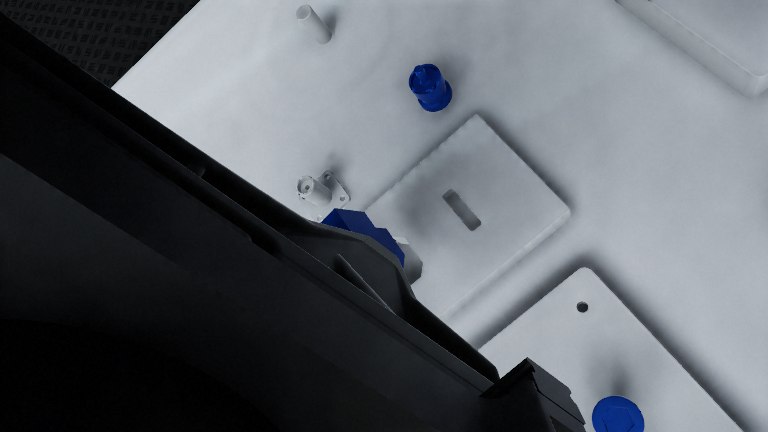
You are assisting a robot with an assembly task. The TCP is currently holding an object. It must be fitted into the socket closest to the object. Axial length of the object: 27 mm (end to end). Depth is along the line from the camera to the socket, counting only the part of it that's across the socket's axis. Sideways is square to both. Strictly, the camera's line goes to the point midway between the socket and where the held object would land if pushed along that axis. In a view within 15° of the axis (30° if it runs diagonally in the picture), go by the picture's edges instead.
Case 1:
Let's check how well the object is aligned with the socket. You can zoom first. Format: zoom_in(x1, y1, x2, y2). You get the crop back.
zoom_in(360, 200, 460, 300)
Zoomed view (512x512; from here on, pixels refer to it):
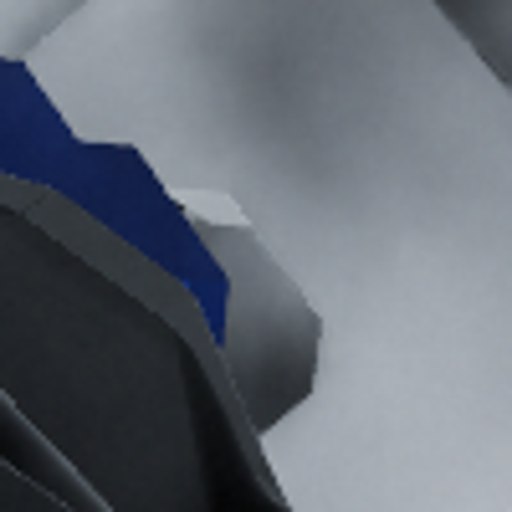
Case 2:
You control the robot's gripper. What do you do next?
Swing the object's tail end 14 degrees up in the image, pivoting on its leading end. Then slide it straight in.
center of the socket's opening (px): (217, 302)
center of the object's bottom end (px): (137, 253)
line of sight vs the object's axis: 30 degrees
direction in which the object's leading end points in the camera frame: [0.51, 0.06, 0.86]
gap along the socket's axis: 14.6 mm
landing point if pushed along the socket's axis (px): (216, 299)
